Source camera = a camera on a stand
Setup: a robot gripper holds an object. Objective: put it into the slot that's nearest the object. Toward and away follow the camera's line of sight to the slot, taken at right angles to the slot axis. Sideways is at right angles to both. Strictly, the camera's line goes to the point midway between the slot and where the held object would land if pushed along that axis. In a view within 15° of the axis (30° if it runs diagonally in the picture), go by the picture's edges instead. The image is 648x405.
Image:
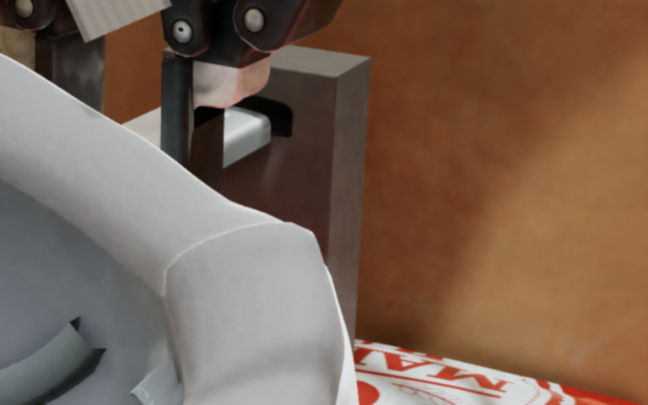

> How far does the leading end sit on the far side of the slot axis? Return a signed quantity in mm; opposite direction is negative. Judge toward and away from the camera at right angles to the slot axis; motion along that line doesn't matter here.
5
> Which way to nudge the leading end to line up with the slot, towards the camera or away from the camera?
Towards
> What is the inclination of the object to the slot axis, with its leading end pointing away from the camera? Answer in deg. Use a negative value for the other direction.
0
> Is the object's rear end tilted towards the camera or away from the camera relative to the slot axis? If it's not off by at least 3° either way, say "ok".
ok
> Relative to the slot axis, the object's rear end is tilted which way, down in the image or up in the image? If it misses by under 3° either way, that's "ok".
ok
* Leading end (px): (220, 120)
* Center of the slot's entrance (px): (239, 112)
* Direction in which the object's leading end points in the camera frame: [0.40, -0.28, 0.87]
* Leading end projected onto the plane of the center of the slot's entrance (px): (223, 119)
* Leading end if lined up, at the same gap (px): (236, 113)
